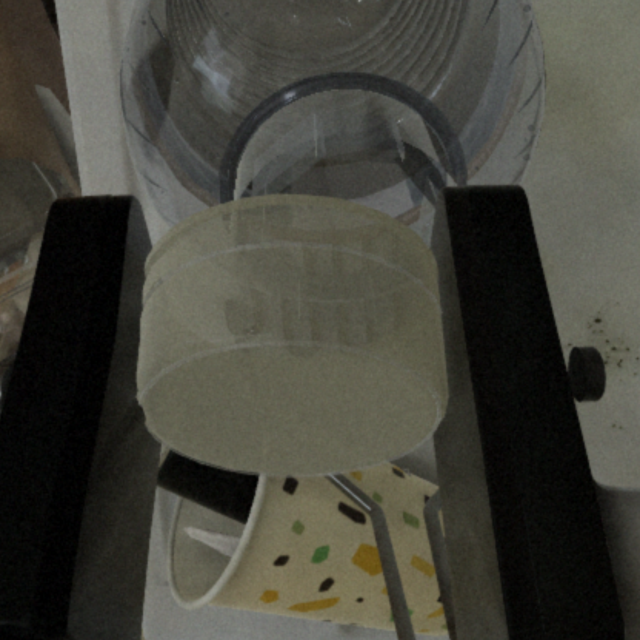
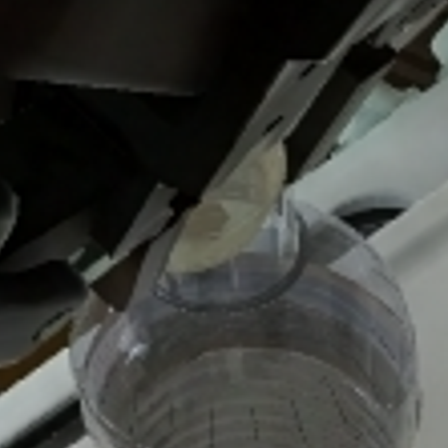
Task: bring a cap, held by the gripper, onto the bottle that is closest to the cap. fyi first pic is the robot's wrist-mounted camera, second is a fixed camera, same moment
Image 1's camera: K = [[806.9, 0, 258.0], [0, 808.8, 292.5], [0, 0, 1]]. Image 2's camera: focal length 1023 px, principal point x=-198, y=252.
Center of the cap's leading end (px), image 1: x=290, y=291
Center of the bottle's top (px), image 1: x=348, y=241
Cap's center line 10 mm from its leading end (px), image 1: x=289, y=386
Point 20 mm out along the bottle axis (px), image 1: x=364, y=358
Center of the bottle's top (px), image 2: x=212, y=205
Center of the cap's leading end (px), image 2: x=176, y=189
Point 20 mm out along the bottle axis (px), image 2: x=200, y=122
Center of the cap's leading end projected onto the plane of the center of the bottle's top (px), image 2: x=183, y=226
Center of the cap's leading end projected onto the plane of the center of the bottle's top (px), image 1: x=289, y=242

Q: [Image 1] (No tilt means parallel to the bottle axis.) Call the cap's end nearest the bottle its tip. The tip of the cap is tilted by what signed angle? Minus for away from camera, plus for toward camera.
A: +23°

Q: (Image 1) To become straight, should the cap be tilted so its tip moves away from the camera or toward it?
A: It should be tilted so its tip moves away from the camera.

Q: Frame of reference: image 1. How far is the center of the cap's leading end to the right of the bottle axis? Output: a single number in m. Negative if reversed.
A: -0.0060

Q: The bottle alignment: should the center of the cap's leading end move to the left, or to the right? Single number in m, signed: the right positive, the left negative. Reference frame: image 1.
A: 0.0060

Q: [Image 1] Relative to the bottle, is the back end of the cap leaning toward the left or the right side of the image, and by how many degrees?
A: Toward the left side, 3 degrees

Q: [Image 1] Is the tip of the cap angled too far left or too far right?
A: Too far right

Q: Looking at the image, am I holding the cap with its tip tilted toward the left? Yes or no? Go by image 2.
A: Yes

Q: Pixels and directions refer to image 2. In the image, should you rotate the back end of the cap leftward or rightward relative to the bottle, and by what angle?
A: Leftward, 12°

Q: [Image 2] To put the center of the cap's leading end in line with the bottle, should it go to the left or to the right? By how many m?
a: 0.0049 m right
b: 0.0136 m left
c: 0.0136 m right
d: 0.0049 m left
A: a

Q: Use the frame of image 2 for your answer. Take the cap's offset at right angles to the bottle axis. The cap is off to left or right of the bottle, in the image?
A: Left
